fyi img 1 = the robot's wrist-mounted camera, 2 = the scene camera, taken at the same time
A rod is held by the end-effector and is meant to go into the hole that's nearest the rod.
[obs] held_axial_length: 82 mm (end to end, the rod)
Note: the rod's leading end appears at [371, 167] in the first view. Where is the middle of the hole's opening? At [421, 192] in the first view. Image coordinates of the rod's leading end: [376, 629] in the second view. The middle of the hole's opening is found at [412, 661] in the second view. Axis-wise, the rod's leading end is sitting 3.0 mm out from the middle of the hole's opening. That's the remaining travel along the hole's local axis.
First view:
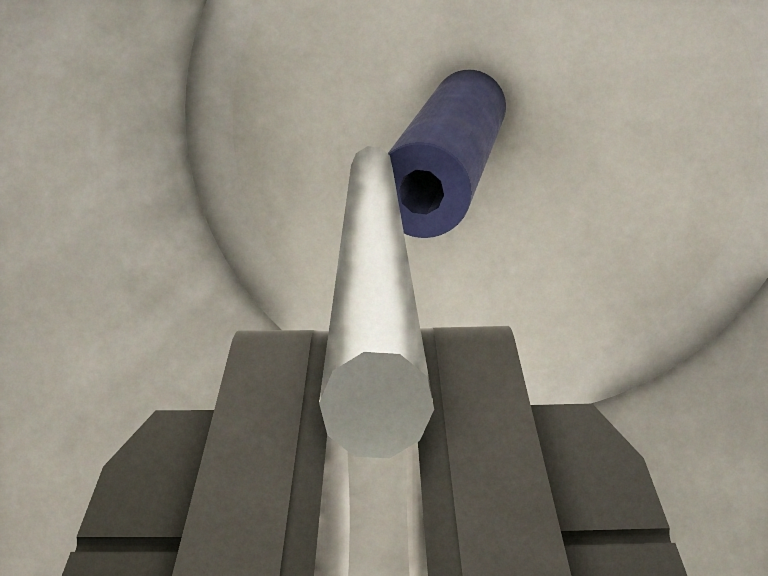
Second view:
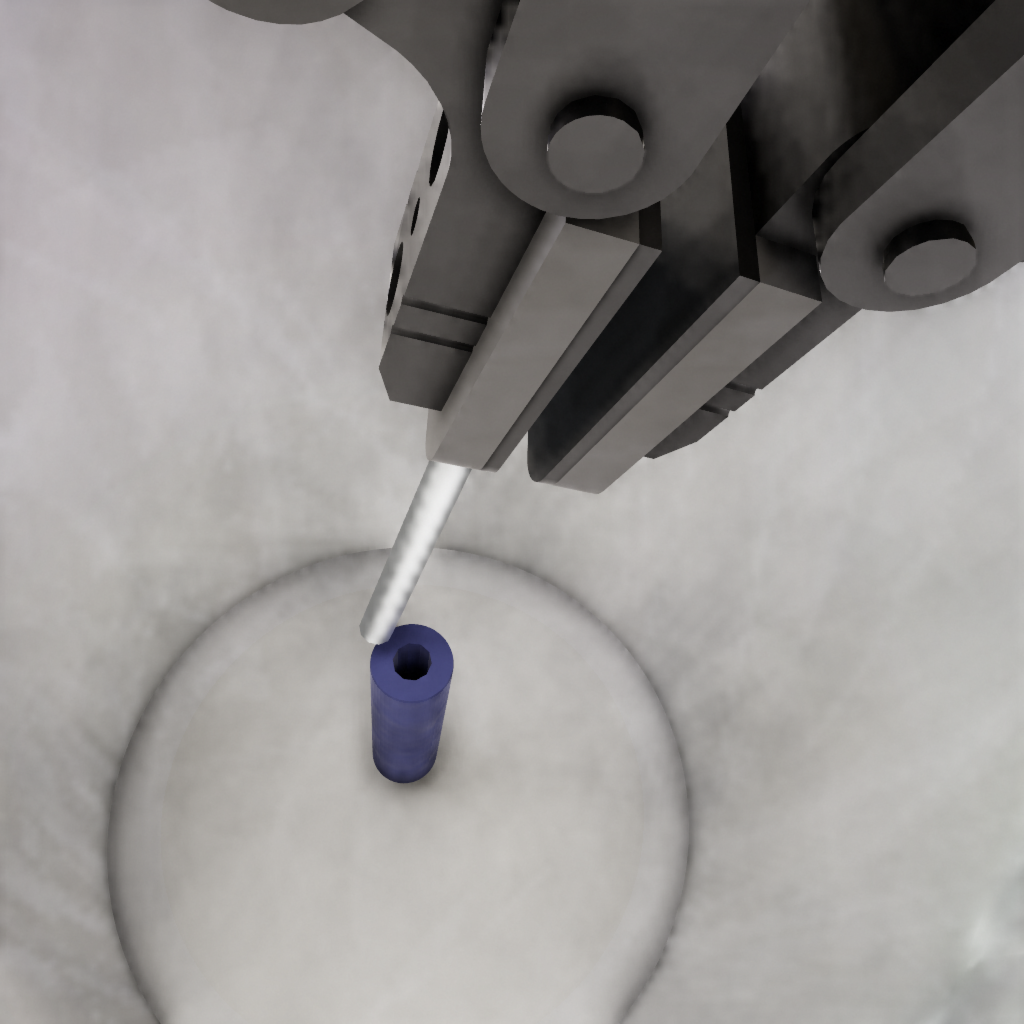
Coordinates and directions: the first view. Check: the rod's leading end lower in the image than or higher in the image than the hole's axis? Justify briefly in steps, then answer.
Leading end at [371, 167], hole at [421, 192]
Gap along the axis ≈ 3.0 mm
Pushed straight in, it lands at [376, 160]
Its miss has a component of 28.3 px up in the image
Scale that way ≈ 6.78 px/mm
Offset = 28.3 / 6.78 = 4.2 mm
So: Higher

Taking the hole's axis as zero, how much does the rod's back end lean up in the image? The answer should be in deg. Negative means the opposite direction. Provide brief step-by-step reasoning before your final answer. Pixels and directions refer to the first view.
Leading end at [371, 167]
50 mm back along its center line: [374, 253]
If it were straight, that would be at [243, 333]
The difference has a component of 82.3 px up in the image
At about 10.44 px/mm, that's 82.3 / 10.44 = 7.9 mm
Its back end leans asin(7.9 / 50) = 9° that way, so its leading end points down in the image
So: 9

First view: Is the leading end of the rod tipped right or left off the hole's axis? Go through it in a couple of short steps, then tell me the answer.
Leading end at [371, 167]
50 mm back along its center line: [374, 253]
If it were straight, that would be at [243, 333]
The difference has a component of 127.9 px right
At about 11.14 px/mm, that's 127.9 / 11.14 = 11.5 mm
Its back end leans asin(11.5 / 50) = 13° that way, so its leading end points left
So: Left
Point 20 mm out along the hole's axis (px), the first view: [391, 244]
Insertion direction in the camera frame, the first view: [0.22, -0.41, 0.88]
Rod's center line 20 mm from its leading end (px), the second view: [407, 559]
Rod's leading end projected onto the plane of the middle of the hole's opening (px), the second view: [376, 636]

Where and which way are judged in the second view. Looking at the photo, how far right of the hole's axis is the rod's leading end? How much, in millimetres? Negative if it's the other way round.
-6.3
